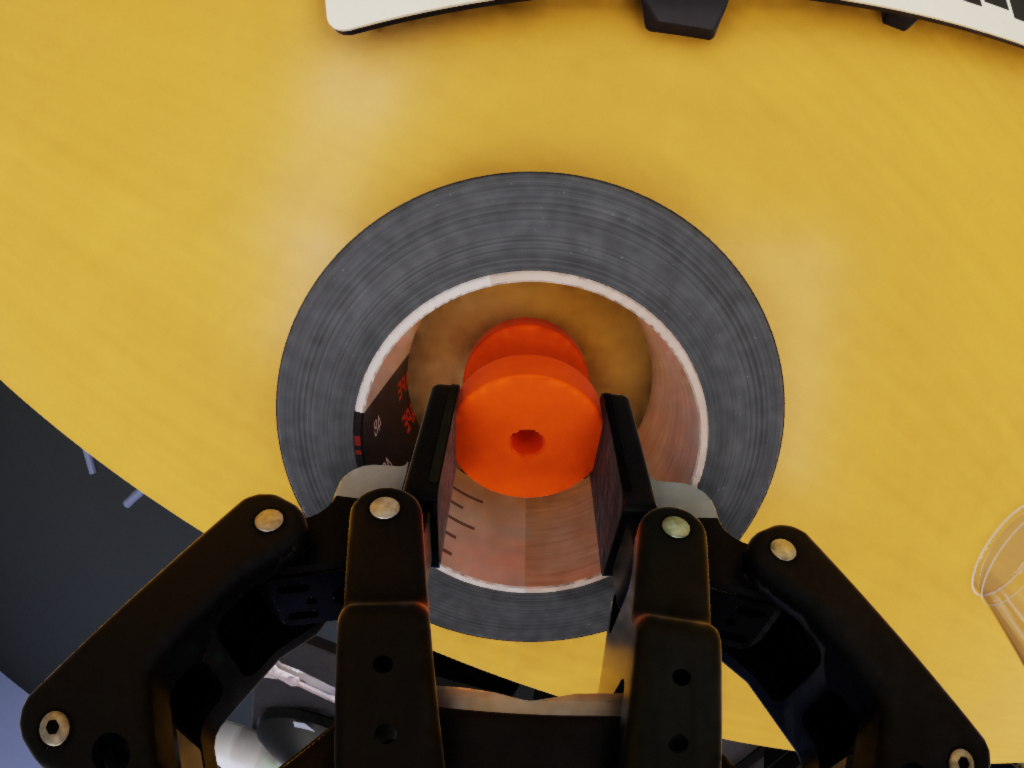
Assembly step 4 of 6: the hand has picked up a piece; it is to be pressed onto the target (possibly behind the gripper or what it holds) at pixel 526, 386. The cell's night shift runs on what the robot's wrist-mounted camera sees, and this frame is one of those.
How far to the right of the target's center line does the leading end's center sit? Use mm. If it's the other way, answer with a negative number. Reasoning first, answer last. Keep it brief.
Leading end at [527, 417], target at [526, 386]
Gap along the axis ≈ 22.5 mm
Pushed straight on, it lands at [527, 386]
Its miss has a component of 1.2 px to the right
Scale that way ≈ 3.54 px/mm
Offset = 1.2 / 3.54 = 0.3 mm
=> 0.3
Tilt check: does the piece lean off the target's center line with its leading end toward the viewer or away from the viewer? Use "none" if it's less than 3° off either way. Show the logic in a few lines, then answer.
If it were straight, the piece would be seen about 23° from end-on
It's seen about 36° from end-on
Its tail end leans 36 - 23 = 13° away from the viewer, so its leading end points toward the viewer
=> toward
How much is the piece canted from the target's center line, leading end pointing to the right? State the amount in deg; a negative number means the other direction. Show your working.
Leading end at [527, 417]
10 mm back along its center line: [527, 443]
If it were straight, that would be at [527, 434]
The difference has a component of 0.3 px to the left
At about 4.42 px/mm, that's 0.3 / 4.42 = 0.1 mm
Its tail end leans asin(0.1 / 10) = 1° that way, so its leading end points to the right
=> 1
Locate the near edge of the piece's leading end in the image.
[527, 352]
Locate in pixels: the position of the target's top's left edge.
[462, 386]
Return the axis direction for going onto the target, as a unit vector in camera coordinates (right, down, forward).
[0.03, -0.33, 0.94]
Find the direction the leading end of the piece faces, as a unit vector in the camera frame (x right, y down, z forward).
[0.03, -0.54, 0.84]
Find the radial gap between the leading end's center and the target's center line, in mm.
0.4 mm
